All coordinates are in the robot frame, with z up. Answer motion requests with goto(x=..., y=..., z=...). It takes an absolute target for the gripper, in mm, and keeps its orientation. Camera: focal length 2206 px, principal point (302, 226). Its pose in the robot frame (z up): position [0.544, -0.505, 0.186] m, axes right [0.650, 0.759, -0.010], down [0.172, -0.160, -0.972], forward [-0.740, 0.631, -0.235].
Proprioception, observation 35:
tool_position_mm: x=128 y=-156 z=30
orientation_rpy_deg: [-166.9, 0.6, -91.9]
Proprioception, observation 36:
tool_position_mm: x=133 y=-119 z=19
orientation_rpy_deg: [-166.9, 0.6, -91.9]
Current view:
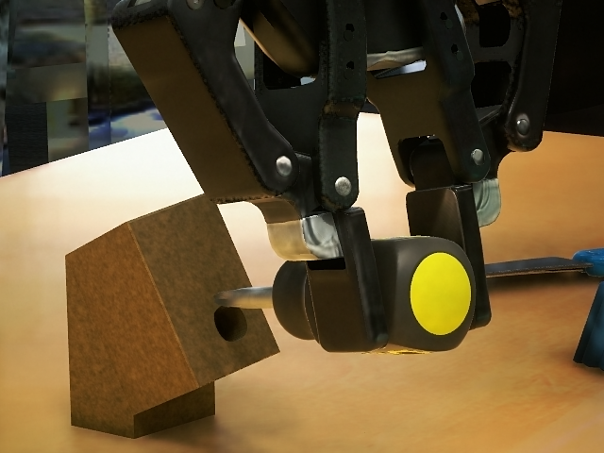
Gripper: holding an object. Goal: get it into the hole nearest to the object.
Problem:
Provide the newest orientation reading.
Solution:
[-166.9, 0.6, -91.9]
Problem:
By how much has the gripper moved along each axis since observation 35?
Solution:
x=5 y=37 z=-11
